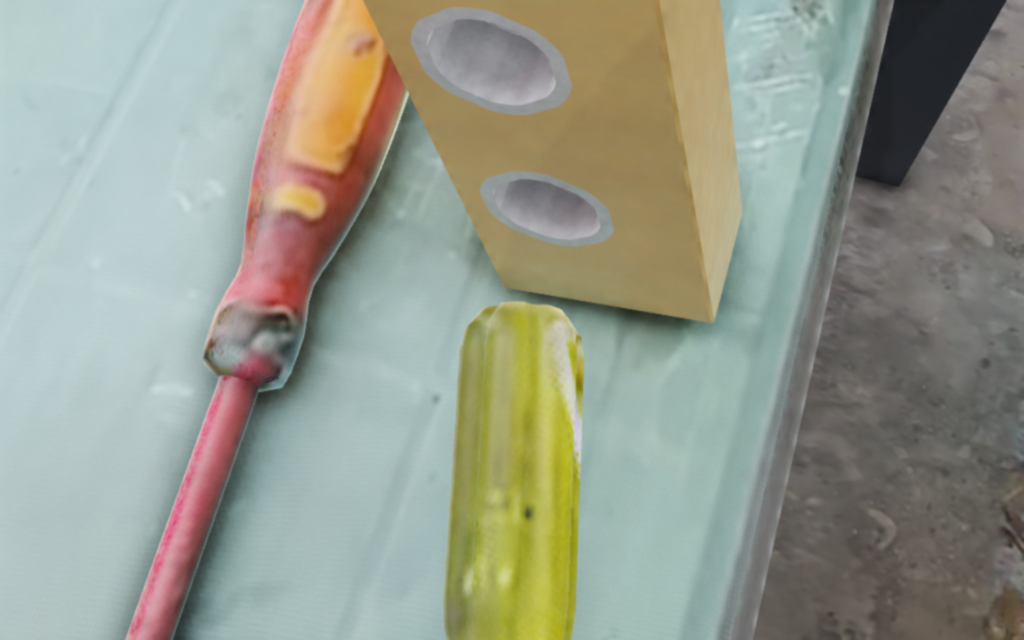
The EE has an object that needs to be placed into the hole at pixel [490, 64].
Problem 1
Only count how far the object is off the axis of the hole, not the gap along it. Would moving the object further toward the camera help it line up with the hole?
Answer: Yes

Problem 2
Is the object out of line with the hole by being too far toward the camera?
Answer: No

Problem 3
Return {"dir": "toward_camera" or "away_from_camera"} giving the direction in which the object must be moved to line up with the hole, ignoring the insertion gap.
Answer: {"dir": "toward_camera"}

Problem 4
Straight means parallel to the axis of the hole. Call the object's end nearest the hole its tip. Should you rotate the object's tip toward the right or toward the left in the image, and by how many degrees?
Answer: Toward the right, 15°

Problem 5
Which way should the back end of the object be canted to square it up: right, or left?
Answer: It should be canted left.

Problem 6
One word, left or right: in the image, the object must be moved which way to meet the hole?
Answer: left

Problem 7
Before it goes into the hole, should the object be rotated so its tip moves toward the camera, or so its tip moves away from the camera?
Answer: It should be rotated so its tip moves away from the camera.

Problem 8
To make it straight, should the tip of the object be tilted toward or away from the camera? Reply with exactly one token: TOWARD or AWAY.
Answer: AWAY

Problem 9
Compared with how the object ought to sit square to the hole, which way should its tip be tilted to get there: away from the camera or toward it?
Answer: Away from the camera
